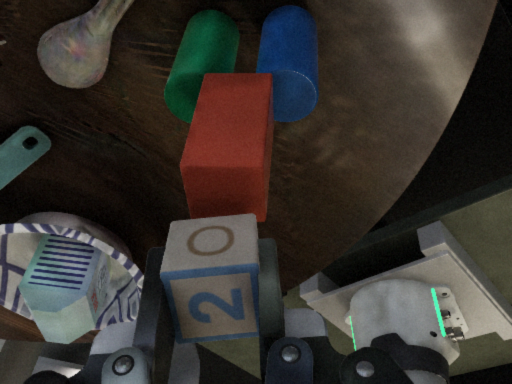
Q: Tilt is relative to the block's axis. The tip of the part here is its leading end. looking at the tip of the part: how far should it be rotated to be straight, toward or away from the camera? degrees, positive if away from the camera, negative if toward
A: -18°
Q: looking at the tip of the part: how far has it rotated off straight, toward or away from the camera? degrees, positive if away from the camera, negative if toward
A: +18°
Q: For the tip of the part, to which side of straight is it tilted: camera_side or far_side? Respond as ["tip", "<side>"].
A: ["tip", "far_side"]
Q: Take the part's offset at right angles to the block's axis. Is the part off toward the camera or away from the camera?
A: away from the camera
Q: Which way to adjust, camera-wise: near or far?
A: Near.
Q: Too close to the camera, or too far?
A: Too far.
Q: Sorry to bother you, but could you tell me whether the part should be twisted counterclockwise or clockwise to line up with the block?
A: Clockwise
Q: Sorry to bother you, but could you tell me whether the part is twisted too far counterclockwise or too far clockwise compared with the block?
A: Counterclockwise
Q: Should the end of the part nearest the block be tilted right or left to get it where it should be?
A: right
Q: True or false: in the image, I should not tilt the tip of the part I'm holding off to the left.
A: True
